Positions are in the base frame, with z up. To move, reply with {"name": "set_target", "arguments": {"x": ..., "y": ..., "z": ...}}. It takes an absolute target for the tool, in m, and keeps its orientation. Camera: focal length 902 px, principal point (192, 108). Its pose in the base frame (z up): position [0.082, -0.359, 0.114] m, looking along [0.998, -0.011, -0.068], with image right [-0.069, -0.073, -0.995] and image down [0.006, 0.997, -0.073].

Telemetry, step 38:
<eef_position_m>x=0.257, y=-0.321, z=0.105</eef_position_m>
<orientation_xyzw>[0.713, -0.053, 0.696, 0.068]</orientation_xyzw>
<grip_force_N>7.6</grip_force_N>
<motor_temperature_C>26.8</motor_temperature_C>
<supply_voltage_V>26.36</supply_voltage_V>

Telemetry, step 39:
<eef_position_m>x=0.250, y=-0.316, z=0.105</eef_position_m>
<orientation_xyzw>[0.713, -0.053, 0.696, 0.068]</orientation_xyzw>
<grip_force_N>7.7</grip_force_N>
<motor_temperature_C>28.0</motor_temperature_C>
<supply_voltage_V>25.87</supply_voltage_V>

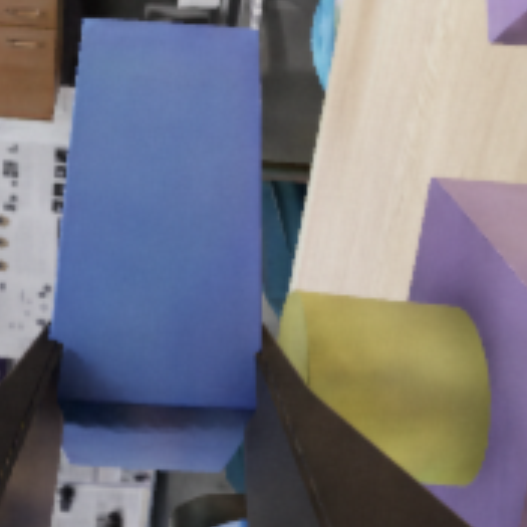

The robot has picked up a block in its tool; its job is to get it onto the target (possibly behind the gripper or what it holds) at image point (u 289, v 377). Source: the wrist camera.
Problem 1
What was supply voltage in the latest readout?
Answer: 25.87 V
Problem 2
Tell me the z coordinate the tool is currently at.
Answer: 0.105 m
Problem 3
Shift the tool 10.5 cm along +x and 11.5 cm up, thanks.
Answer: {"name": "set_target", "arguments": {"x": 0.355, "y": -0.316, "z": 0.220}}
